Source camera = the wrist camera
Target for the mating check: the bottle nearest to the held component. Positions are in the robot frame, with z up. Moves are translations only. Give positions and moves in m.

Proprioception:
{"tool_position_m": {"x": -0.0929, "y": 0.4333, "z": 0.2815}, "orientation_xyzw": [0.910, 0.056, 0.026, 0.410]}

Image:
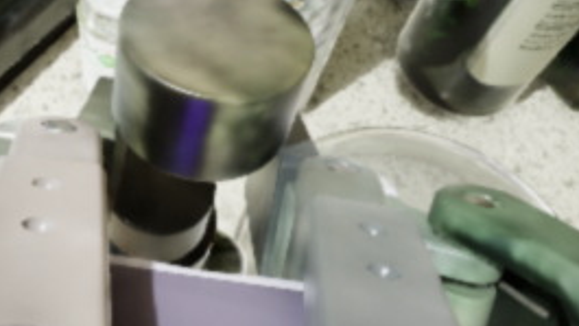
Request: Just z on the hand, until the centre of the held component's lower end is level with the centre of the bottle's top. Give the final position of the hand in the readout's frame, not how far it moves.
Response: {"x": -0.0929, "y": 0.4333, "z": 0.2448}
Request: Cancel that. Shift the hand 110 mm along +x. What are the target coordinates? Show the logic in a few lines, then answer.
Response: Now at {"x": -0.0929, "y": 0.4333, "z": 0.2815}
Move by {"x": 0.1100, "y": 0.0000, "z": 0.0000}
x: -0.0929 + 0.1100 = 0.0171
y: 0.4333 + 0.0000 = 0.4333
z: 0.2815 + 0.0000 = 0.2815
So: {"x": 0.0171, "y": 0.4333, "z": 0.2815}
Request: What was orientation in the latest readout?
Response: [0.910, 0.056, 0.026, 0.410]
